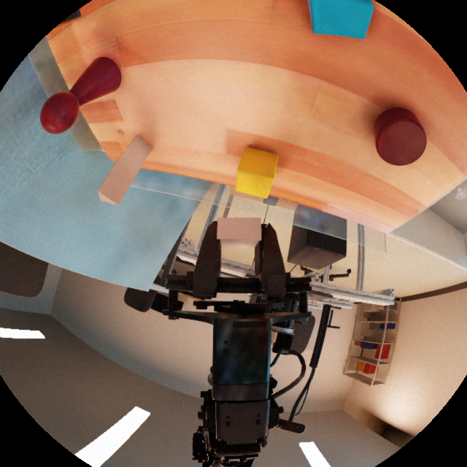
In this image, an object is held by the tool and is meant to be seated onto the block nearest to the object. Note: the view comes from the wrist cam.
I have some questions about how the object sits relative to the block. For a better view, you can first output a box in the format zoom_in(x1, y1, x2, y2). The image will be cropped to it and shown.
zoom_in(210, 130, 340, 260)
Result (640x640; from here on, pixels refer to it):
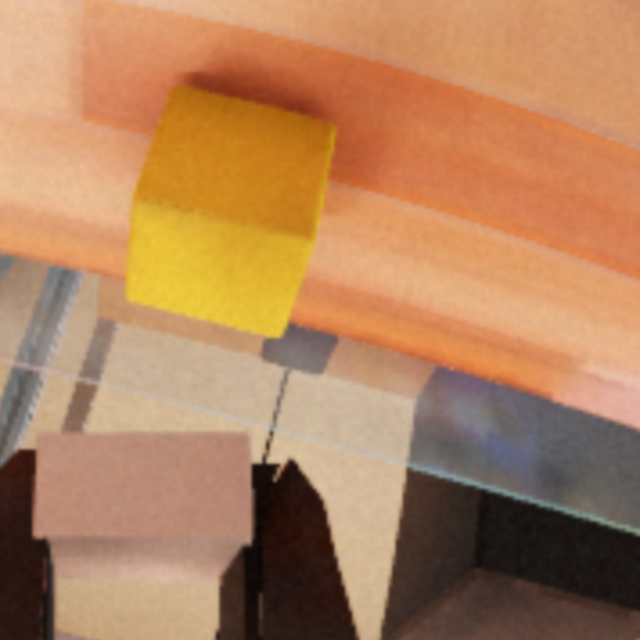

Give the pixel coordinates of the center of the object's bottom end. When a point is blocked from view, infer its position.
(147, 466)

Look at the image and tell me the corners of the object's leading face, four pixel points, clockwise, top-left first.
(37, 432), (251, 432), (238, 494), (63, 493)

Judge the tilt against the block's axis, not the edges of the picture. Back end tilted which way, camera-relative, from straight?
Away from the camera.

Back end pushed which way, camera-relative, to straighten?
Toward the camera.

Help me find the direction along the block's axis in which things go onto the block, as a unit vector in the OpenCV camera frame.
[0.26, -0.89, 0.36]

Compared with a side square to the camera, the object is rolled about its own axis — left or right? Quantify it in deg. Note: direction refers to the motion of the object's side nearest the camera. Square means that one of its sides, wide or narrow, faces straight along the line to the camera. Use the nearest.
Left, 2.3 deg

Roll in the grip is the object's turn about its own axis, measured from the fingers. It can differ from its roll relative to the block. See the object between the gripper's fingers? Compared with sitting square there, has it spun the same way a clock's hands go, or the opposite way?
It has spun the opposite way to a clock's hands, by 5.7°.

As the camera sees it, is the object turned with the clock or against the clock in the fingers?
against

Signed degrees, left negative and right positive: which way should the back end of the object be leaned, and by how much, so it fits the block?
-14.2°

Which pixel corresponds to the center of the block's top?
(211, 274)

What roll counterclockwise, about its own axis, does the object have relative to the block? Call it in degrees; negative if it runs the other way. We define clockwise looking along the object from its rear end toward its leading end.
5.0

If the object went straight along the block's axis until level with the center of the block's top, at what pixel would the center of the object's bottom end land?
(201, 271)

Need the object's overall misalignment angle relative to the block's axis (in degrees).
15.3 deg
